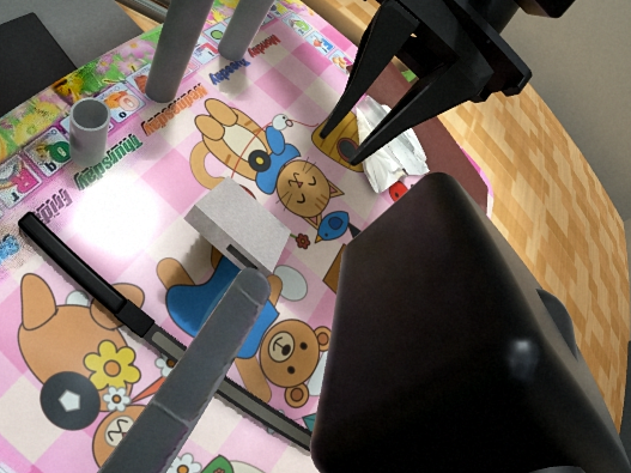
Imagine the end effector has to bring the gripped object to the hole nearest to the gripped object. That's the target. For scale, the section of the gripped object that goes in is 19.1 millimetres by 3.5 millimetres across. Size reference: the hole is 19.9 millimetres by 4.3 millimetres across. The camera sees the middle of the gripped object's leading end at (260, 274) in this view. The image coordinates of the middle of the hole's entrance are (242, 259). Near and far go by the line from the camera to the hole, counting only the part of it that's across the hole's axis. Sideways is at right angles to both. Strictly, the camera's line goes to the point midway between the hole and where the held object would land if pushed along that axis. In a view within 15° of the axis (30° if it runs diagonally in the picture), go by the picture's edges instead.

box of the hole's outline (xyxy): [225, 243, 259, 274]
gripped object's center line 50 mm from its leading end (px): (214, 349)
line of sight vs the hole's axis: 33°
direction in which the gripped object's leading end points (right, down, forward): [0.42, -0.47, 0.78]
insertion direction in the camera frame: [0.31, -0.29, 0.91]
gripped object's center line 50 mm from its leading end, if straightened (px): (227, 336)
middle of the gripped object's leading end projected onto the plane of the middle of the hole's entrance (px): (262, 271)

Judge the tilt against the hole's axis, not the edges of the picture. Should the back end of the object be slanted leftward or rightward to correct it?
It should be slanted rightward.

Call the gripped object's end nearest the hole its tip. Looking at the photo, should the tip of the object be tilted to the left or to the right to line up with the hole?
To the left.

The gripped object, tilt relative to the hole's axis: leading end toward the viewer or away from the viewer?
toward

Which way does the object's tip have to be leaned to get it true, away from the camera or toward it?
Away

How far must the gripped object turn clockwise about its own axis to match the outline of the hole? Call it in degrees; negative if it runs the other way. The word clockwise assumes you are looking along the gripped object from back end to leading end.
-2

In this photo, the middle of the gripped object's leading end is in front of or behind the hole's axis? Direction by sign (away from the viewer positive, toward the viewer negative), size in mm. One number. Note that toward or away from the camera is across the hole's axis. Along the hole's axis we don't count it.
0.9
